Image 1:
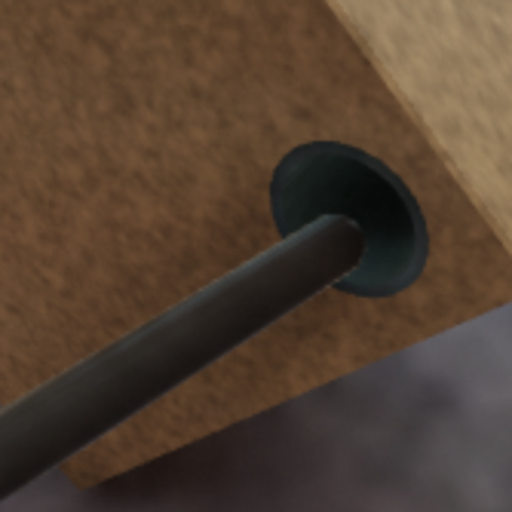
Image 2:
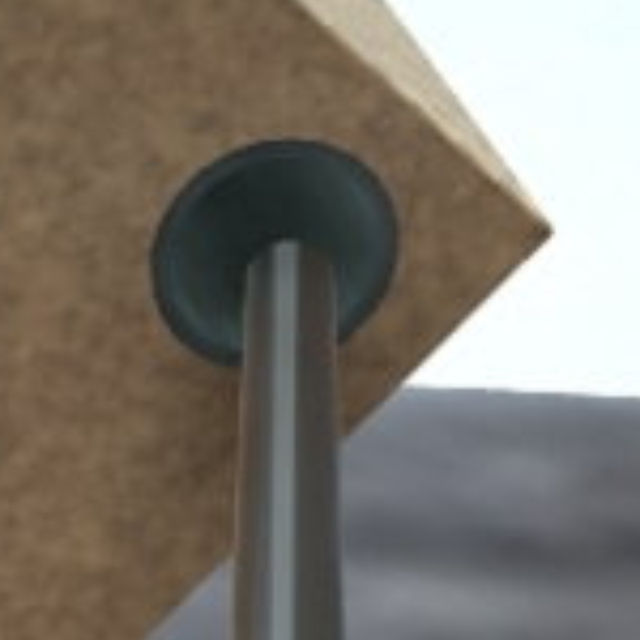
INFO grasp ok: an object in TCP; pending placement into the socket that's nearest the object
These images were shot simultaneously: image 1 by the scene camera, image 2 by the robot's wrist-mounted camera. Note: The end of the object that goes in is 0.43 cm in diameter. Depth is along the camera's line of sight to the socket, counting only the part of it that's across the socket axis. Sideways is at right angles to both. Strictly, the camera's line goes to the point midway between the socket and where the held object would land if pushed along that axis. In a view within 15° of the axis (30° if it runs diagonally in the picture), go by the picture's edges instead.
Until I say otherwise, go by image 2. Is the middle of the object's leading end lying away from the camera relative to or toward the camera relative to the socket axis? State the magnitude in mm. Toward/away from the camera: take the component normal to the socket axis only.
Away, 1 mm

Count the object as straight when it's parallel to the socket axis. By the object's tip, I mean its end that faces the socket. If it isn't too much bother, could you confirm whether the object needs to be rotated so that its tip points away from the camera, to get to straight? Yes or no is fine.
No

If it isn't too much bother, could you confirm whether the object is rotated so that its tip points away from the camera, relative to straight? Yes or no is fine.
Yes

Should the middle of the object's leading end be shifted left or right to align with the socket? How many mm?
0 mm

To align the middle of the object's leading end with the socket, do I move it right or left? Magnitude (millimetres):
0 mm

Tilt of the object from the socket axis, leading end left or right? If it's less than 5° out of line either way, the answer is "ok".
Right

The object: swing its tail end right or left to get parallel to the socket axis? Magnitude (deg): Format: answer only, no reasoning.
Right, 13°

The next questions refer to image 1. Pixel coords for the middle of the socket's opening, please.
(347, 222)

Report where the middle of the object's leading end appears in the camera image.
(348, 236)

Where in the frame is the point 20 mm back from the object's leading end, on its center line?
(105, 389)

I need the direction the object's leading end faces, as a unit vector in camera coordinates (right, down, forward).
[0.69, -0.52, 0.51]

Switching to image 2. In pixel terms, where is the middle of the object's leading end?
(290, 271)

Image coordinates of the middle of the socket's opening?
(275, 256)

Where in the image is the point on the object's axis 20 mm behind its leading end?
(288, 498)

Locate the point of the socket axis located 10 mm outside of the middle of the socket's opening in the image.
(335, 360)

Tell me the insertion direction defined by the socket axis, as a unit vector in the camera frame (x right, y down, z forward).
[-0.27, -0.50, 0.82]

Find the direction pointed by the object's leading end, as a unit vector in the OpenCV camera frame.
[-0.01, -0.51, 0.86]

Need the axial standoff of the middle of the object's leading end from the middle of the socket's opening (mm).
1 mm

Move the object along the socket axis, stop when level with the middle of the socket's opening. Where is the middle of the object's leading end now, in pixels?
(286, 263)

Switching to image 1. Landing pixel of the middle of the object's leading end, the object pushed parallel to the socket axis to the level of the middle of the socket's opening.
(354, 230)

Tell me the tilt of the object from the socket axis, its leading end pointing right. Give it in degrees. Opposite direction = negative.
13

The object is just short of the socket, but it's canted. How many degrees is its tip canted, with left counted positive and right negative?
-13°
